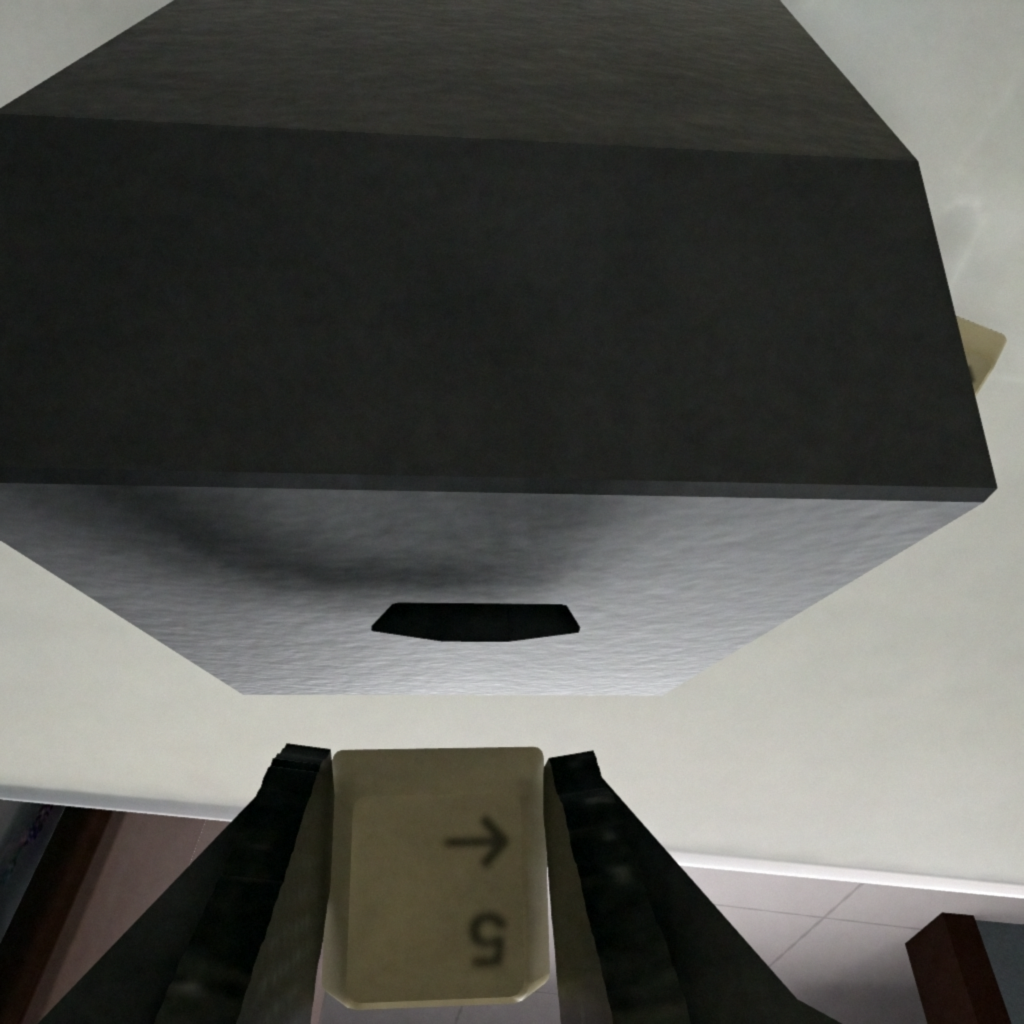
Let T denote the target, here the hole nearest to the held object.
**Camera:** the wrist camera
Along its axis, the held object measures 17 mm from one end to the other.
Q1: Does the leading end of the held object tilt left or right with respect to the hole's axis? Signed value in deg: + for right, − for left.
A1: -1
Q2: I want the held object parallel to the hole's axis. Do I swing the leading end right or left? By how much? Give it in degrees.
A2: right, 1°
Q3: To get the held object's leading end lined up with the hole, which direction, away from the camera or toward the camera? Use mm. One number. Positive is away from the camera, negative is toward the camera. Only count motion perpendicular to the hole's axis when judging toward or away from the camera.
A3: +1.7
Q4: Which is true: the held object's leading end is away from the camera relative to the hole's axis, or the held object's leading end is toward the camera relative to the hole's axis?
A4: toward
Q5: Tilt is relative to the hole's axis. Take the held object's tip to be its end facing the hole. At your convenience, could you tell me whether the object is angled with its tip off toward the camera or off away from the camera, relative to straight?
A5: Toward
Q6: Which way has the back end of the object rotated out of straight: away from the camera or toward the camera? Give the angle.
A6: Away from the camera, 3°
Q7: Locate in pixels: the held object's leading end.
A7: [438, 746]
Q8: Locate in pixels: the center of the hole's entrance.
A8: [477, 624]
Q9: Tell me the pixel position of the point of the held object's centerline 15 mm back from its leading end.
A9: [436, 961]
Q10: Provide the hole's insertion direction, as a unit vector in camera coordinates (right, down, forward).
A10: [-0.01, -0.93, 0.36]
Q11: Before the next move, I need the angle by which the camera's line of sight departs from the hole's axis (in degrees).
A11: 77°
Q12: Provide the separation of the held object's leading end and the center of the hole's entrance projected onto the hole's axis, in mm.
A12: 10.2 mm
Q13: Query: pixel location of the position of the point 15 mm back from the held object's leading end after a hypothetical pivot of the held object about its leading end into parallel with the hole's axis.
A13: [434, 962]
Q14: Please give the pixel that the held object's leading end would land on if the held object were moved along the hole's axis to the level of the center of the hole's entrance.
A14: [441, 619]
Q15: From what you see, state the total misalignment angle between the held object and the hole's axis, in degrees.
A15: 3°
